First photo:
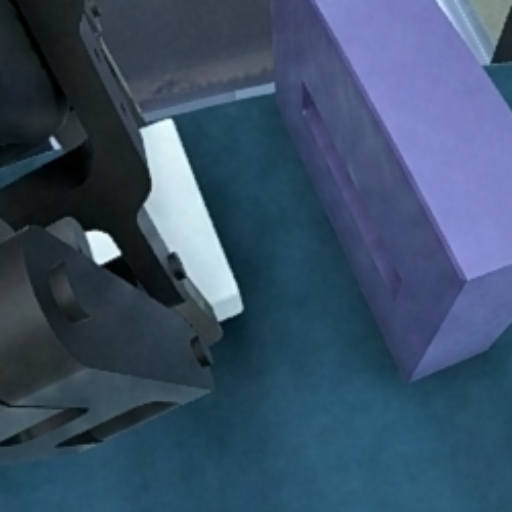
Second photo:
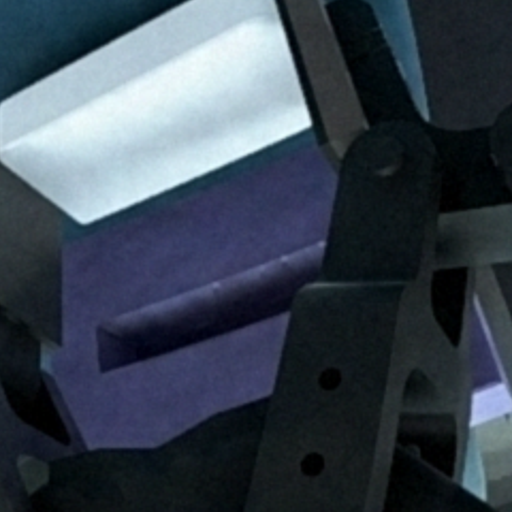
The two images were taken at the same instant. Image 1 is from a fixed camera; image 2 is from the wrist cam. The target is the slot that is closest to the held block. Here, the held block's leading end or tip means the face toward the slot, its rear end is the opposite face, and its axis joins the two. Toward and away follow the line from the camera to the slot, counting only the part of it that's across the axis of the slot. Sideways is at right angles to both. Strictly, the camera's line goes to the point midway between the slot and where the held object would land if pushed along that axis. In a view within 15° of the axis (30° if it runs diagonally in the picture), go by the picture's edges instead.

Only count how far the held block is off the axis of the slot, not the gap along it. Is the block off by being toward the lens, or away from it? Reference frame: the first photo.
Away from the lens, 23.0 mm.
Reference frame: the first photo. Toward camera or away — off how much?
23.0 mm away from the camera.
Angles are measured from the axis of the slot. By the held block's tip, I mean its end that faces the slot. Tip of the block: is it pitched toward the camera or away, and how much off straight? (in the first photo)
Away, 2°
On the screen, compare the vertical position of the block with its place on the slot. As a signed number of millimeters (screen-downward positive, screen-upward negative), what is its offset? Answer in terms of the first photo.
-5.7 mm
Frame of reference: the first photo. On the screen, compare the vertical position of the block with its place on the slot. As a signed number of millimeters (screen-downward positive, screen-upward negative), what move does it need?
+5.7 mm
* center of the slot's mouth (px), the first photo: (346, 184)
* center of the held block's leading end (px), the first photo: (205, 208)
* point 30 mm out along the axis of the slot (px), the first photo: (220, 229)
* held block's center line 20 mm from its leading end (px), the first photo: (131, 237)
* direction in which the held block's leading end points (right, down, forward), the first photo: [0.90, -0.37, 0.24]
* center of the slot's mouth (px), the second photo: (209, 311)
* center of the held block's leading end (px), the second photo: (201, 149)
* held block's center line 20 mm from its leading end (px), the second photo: (150, 95)
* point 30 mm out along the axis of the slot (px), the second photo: (139, 256)
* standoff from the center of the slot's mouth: 31.2 mm
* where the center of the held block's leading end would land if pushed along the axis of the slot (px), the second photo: (264, 219)
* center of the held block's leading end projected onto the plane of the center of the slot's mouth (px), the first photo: (318, 169)
